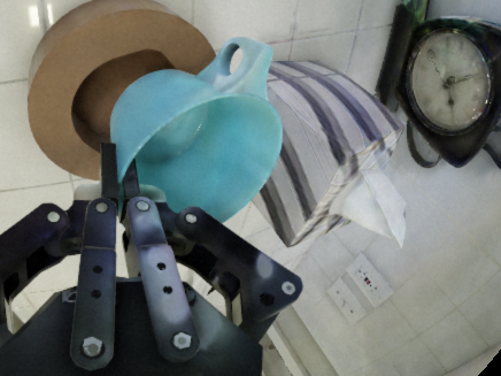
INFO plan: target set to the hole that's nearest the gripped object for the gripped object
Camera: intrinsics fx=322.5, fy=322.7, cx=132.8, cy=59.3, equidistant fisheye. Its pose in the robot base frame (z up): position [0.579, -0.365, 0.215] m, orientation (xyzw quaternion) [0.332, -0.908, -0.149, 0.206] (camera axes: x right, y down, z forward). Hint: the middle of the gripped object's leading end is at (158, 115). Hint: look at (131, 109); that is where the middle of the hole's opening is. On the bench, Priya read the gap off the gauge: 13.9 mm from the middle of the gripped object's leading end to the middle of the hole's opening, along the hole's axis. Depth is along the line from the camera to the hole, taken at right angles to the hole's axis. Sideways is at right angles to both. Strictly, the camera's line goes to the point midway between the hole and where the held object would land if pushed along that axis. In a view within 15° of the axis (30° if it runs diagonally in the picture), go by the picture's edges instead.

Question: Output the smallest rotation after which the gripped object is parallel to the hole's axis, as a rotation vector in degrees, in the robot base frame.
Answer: [-4, 1, 0]
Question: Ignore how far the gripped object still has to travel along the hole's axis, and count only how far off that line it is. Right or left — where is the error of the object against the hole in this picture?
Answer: Right
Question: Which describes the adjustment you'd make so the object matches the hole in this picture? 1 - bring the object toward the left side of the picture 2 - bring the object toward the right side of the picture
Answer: 1
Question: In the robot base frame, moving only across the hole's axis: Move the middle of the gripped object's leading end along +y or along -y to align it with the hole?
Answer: +y
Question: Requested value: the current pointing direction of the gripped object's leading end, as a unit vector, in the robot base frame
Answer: [0.01, 0.07, -1.00]
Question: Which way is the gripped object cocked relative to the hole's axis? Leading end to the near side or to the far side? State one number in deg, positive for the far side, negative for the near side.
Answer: 1.0
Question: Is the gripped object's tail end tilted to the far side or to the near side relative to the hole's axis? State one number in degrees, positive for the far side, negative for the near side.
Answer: -1.0
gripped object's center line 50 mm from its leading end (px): (195, 160)
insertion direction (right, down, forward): [-0.28, -0.41, 0.87]
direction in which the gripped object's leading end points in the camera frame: [-0.33, -0.36, 0.87]
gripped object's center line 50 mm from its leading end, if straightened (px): (189, 165)
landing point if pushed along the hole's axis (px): (152, 104)
